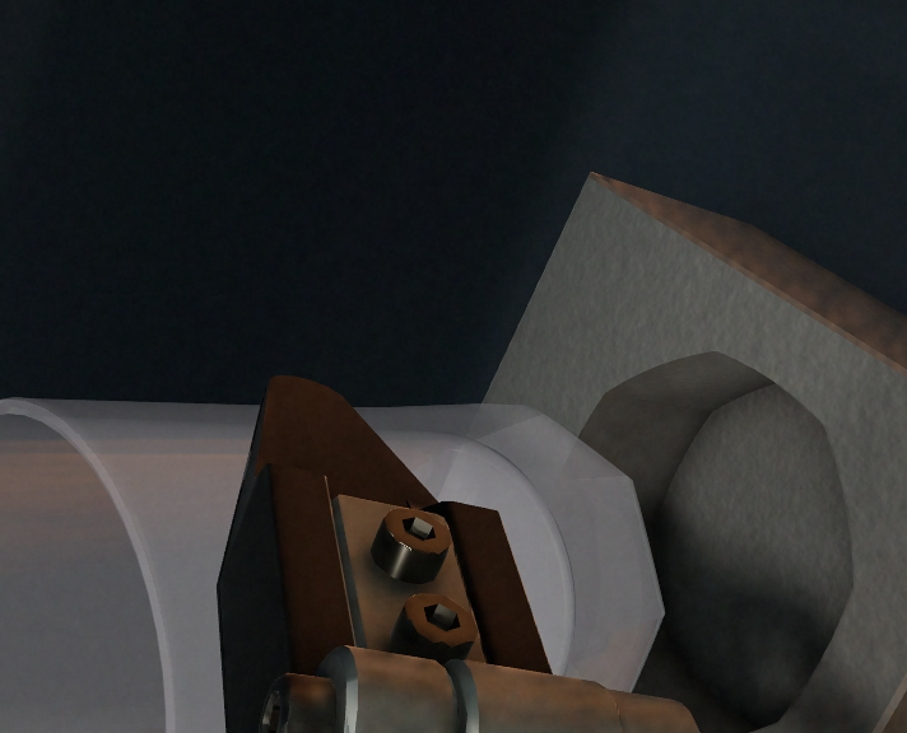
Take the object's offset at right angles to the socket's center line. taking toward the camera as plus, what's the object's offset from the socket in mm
-20.5 mm

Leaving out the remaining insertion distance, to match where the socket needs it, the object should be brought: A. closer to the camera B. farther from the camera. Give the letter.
A

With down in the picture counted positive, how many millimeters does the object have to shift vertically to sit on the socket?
-4.6 mm

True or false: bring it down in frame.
False

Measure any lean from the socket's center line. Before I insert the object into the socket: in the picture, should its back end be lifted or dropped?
Lifted
